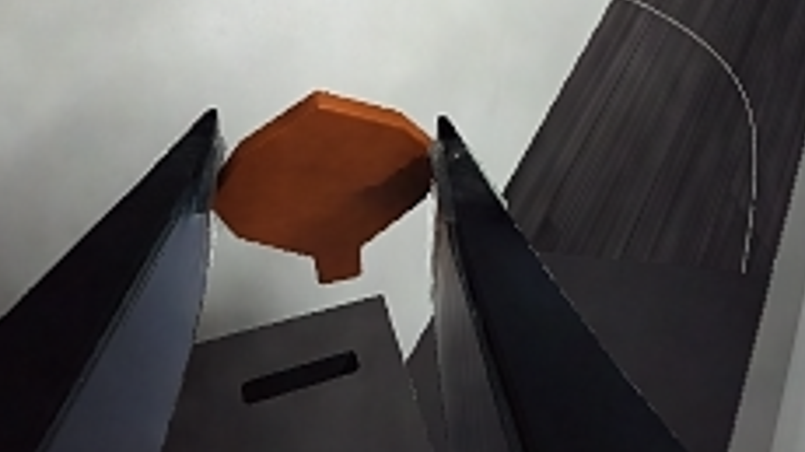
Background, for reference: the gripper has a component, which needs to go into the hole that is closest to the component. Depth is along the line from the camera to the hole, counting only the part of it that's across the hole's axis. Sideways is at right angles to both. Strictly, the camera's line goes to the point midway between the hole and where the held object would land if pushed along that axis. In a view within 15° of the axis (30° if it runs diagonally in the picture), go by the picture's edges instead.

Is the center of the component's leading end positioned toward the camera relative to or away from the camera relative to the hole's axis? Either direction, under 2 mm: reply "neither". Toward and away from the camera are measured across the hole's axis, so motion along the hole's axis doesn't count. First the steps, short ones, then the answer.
Leading end at (339, 272), hole at (301, 376)
Gap along the axis ≈ 29.1 mm
Pushed straight in, it lands at (311, 343)
Its miss has a component of 34.4 px away from the camera
Scale that way ≈ 5.57 px/mm
Offset = 34.4 / 5.57 = 6.2 mm
So: away

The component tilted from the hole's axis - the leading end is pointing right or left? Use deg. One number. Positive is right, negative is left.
10

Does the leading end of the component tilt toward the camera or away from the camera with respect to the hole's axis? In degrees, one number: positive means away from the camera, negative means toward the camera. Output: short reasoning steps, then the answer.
Leading end at (339, 272)
50 mm back along its center line: (320, 130)
If it were straight, that would be at (410, 96)
The difference has a component of 59.7 px toward the camera
At about 6.02 px/mm, that's 59.7 / 6.02 = 9.9 mm
Its tail end leans asin(9.9 / 50) = 11° that way, so its leading end points away from the camera
So: 11

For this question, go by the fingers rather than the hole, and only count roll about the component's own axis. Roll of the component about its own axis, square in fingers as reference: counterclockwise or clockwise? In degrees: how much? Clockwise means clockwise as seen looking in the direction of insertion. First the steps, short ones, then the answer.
Across its leading end, its midline runs from (317, 277) to (361, 268)
Square in the fingers, that would run from (317, 272) to (361, 273)
So it's rolled about 12° counterclockwise
So: counterclockwise, 12°

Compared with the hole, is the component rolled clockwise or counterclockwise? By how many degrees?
clockwise, 7°

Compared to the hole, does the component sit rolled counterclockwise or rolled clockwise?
clockwise
